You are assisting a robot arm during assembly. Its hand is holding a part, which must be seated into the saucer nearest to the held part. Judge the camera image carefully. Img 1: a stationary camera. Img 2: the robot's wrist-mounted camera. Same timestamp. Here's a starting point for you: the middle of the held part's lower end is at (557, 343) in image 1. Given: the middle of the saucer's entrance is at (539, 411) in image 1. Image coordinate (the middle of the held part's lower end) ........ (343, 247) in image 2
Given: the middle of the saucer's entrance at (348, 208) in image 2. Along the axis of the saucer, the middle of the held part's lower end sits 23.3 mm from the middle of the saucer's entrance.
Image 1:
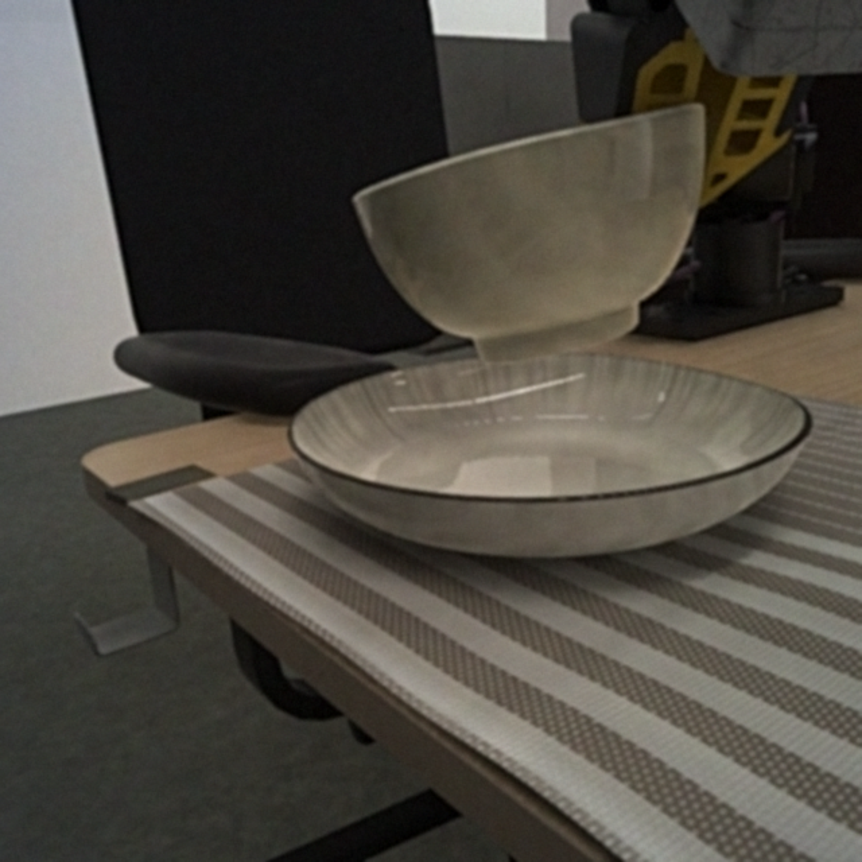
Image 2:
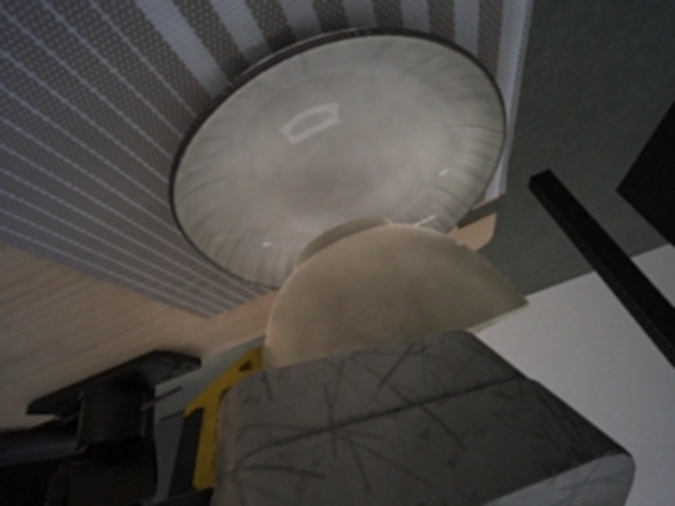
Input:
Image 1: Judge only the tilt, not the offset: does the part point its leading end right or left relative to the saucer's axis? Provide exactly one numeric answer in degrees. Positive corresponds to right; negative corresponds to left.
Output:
11
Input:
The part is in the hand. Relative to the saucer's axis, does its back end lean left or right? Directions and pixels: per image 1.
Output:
Left
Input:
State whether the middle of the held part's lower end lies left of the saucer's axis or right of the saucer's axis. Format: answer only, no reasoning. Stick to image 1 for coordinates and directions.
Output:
Right
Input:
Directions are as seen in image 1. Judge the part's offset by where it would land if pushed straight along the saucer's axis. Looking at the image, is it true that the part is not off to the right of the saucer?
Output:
No
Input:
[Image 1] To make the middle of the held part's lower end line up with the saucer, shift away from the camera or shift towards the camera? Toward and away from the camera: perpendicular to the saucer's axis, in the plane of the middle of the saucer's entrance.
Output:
Towards
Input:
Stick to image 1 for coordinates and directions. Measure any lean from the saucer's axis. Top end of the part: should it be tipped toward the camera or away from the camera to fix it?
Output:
toward
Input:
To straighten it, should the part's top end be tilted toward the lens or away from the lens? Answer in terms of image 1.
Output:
Toward the lens, 3 degrees.
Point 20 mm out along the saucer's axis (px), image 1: (538, 357)
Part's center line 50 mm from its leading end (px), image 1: (528, 204)
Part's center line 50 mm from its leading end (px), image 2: (385, 333)
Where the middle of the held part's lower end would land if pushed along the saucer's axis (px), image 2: (333, 215)
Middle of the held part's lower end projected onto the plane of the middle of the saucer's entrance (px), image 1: (558, 405)
